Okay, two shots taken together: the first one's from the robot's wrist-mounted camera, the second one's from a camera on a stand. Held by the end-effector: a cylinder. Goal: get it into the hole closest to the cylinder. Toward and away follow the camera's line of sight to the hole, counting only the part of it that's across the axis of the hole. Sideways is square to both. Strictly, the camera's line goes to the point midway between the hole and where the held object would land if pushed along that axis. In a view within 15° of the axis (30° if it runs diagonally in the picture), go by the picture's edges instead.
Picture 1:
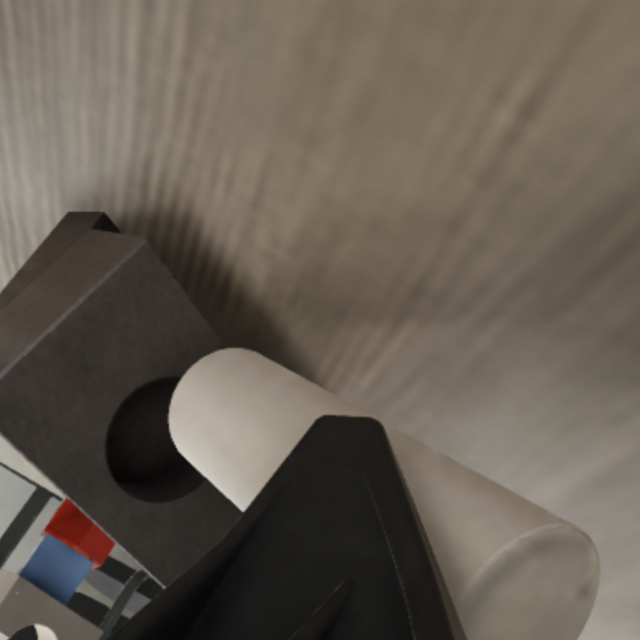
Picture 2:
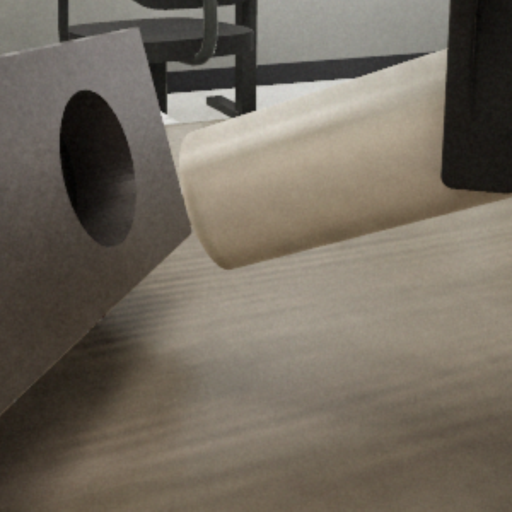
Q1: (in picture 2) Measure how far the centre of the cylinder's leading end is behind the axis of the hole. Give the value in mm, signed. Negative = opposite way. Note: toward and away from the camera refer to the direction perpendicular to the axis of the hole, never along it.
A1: 8.1
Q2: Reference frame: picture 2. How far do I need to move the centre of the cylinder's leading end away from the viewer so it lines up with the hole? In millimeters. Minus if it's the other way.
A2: -8.1
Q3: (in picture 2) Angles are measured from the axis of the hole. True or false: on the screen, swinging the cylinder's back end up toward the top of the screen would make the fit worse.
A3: True
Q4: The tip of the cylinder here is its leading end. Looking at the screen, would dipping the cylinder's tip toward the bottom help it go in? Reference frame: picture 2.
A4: No
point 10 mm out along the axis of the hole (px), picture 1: [186, 453]
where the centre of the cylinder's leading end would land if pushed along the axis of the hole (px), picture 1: [187, 390]
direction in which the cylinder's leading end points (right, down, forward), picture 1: [-0.47, -0.38, 0.79]
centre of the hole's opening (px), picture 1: [167, 441]
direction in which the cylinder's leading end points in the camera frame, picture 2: [-0.88, 0.31, 0.36]
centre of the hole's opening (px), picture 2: [100, 167]
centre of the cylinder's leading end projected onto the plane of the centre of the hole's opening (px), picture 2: [126, 215]
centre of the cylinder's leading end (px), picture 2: [212, 199]
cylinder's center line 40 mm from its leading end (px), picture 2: [401, 144]
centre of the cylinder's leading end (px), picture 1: [227, 410]
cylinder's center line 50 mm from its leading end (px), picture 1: [354, 501]
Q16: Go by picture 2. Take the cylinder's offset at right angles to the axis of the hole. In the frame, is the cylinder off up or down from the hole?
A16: down
